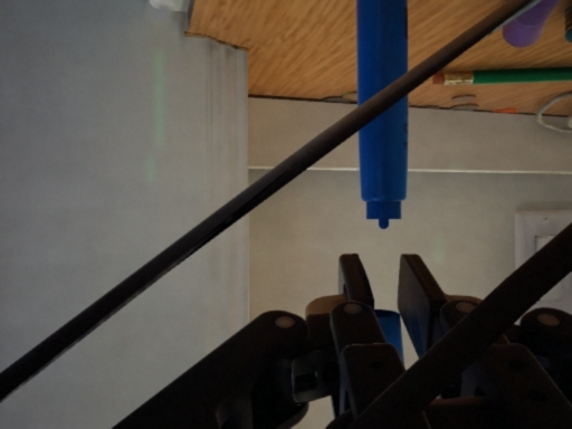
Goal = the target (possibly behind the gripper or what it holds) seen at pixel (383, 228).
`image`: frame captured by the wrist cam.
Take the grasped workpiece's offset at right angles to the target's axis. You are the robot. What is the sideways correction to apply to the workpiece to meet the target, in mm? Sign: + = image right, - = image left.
+1.9 mm

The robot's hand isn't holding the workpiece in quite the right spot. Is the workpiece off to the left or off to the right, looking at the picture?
It's off to the left.

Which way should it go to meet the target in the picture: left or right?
Right
